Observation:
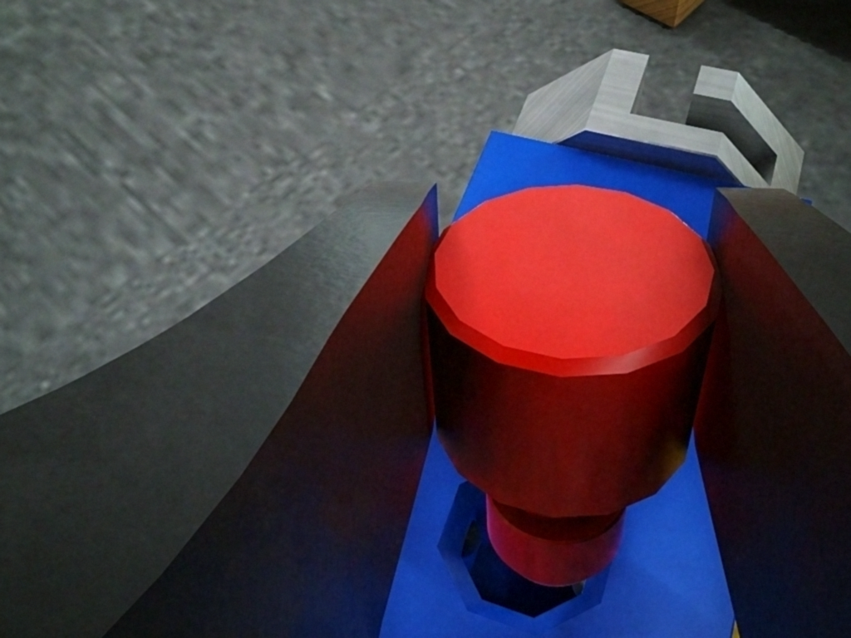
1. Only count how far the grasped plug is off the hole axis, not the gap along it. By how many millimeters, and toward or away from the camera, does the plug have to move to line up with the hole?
2.0 mm away from the camera.
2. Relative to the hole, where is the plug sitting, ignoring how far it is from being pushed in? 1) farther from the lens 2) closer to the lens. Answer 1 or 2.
2
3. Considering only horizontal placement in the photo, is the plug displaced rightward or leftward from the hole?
It's displaced rightward.
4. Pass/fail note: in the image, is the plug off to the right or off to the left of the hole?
Off to the right
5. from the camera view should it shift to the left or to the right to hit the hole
to the left
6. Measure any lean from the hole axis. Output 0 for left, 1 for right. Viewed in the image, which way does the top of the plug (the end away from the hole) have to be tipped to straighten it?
1
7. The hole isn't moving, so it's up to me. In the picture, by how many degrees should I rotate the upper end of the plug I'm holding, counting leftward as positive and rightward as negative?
-2°
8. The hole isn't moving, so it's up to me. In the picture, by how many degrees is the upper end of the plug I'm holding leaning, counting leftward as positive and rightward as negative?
2°
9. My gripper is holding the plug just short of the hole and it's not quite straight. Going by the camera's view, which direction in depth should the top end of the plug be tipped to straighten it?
Toward the camera
